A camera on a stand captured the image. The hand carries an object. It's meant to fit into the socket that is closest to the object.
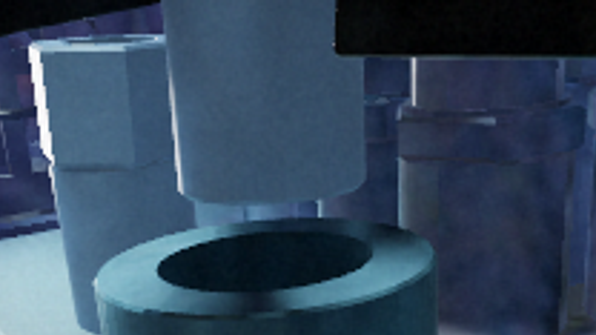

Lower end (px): [272, 188]
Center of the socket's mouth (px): [264, 258]
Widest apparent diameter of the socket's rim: 217 px
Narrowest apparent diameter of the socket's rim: 59 px
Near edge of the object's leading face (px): [274, 205]
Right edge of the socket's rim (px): [372, 249]
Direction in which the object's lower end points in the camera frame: [0.06, 0.92, 0.39]
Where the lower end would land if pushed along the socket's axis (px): [276, 234]
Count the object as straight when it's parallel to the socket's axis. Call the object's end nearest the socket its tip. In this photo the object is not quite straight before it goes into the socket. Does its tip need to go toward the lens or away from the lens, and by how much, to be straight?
Away from the lens, 2°
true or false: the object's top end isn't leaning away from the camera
false
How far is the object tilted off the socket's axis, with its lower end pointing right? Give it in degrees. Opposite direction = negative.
-1
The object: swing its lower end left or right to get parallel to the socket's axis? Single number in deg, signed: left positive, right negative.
-1
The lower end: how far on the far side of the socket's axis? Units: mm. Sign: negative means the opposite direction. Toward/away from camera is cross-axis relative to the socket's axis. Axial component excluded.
14
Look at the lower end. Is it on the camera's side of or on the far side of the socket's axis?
Far side
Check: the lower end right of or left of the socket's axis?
Right
